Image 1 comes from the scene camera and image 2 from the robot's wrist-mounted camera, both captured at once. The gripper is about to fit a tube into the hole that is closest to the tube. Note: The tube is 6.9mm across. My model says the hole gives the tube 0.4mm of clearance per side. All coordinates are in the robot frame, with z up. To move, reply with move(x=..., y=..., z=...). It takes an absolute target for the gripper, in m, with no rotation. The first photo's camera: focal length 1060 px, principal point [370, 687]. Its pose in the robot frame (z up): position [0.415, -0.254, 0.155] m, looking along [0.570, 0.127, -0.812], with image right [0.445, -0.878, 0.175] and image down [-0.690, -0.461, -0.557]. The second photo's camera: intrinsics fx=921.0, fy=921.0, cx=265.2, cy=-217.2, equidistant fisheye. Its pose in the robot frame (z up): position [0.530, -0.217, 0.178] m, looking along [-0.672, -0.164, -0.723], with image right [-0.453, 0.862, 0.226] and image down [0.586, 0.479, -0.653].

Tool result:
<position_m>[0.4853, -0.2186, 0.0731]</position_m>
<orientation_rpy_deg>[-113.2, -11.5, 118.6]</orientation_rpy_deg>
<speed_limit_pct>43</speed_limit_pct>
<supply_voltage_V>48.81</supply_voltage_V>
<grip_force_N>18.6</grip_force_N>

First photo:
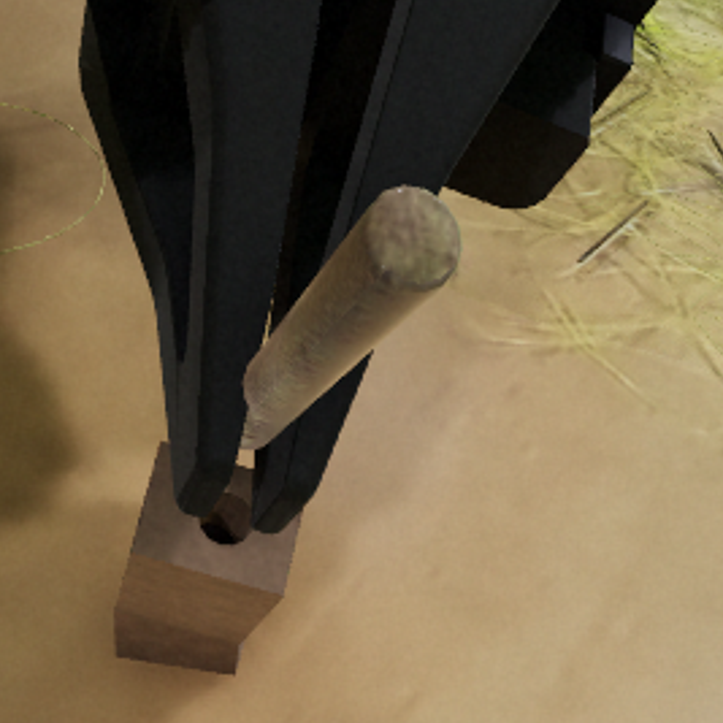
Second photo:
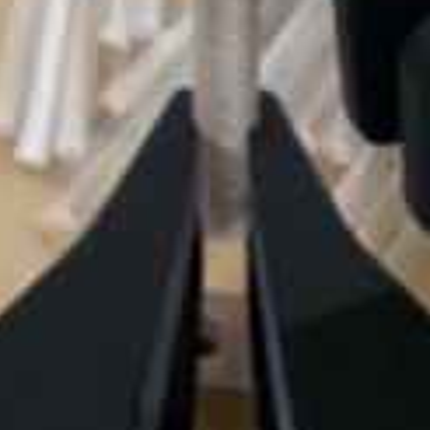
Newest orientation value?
[-113.2, -11.5, 118.6]
